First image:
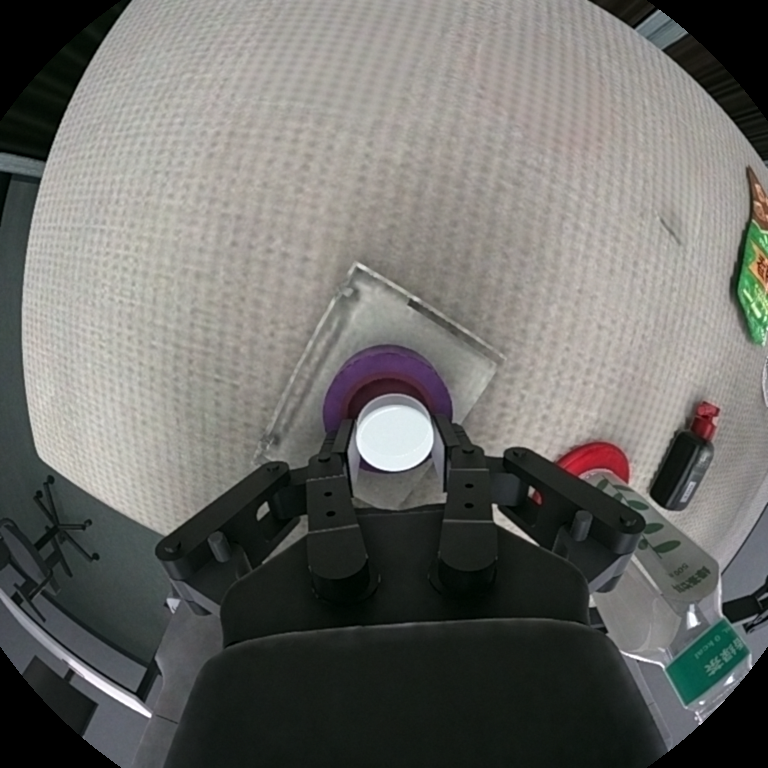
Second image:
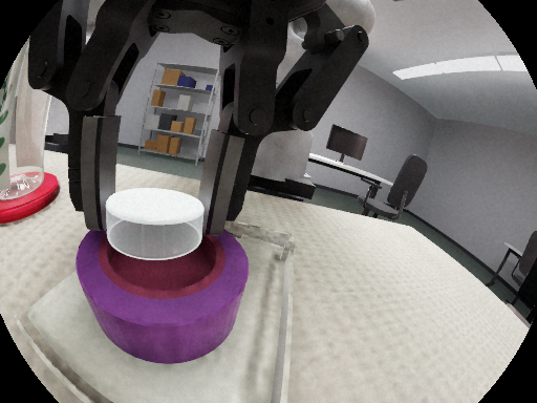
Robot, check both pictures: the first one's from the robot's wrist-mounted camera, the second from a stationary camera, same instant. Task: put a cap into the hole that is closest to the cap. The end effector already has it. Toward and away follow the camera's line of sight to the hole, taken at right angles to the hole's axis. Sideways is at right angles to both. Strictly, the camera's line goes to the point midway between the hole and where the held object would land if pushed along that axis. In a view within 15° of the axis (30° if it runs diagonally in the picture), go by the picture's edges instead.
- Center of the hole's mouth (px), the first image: (387, 418)
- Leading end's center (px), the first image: (394, 427)
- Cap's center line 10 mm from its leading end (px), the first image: (394, 437)
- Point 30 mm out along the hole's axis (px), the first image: (389, 444)
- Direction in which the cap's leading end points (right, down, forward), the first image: [-0.01, -0.38, 0.92]
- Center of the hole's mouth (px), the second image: (161, 247)
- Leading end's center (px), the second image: (154, 233)
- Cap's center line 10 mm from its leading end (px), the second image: (154, 207)
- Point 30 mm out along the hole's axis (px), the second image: (165, 169)
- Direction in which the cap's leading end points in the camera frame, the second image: [-0.20, 0.95, 0.23]
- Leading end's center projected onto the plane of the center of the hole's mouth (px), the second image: (154, 242)
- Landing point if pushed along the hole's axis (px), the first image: (393, 424)
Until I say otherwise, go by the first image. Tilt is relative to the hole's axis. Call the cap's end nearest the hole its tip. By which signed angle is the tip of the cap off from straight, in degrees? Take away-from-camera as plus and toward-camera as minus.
-6°
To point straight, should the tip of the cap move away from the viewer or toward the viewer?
away
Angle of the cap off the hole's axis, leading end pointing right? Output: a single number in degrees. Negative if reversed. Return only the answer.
0
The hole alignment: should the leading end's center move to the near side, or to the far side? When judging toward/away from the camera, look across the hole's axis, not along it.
Near side
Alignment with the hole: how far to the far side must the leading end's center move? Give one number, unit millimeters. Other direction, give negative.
-3.4
